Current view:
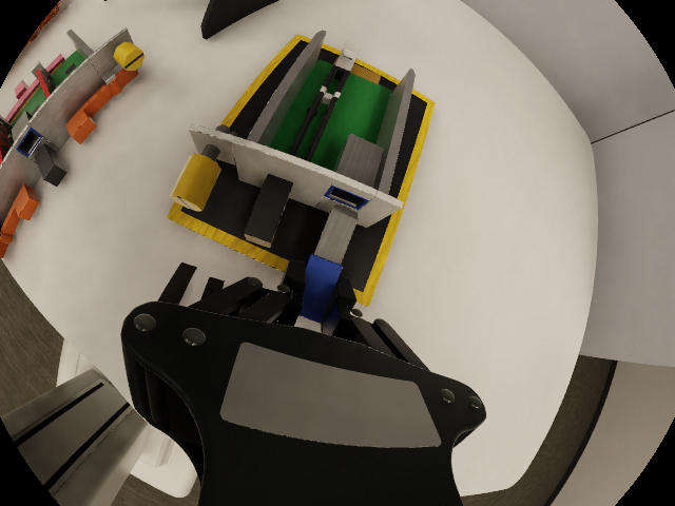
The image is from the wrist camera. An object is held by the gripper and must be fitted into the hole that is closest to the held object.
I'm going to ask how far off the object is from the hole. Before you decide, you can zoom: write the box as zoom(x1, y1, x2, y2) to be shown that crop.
zoom(260, 180, 440, 360)
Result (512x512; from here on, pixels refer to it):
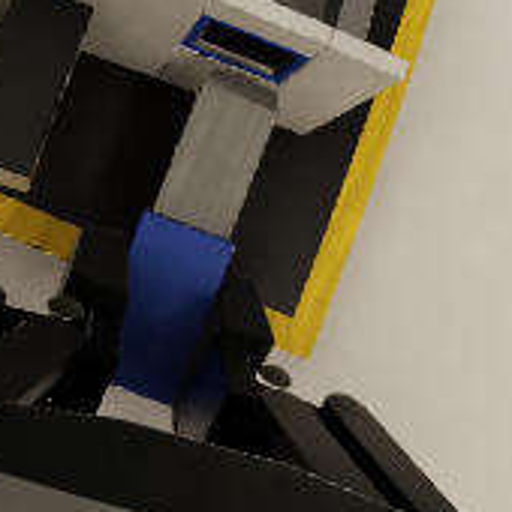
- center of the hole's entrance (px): (243, 51)
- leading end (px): (244, 83)
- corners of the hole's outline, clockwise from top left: (210, 22), (296, 57), (272, 77), (192, 46)
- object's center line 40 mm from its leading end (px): (149, 328)
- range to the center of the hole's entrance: 11.1 cm
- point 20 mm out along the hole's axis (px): (203, 174)
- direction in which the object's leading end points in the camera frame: [0.36, -0.93, -0.01]
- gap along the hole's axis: 4 mm
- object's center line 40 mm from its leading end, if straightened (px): (164, 339)
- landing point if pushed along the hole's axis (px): (251, 62)

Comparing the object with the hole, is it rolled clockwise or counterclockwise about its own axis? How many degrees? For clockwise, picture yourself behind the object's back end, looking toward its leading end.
counterclockwise, 8.0 degrees

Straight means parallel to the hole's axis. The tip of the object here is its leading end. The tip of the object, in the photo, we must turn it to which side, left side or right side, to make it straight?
left

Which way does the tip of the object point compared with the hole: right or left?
Right

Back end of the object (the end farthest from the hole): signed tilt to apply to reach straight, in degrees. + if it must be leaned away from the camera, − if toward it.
-12.3°

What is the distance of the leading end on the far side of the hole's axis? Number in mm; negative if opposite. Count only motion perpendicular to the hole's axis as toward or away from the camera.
3

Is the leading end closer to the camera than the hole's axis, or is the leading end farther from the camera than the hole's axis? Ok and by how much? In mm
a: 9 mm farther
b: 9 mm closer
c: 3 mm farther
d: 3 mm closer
c

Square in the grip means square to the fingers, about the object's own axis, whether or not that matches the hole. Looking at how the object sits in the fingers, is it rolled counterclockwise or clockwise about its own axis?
counterclockwise
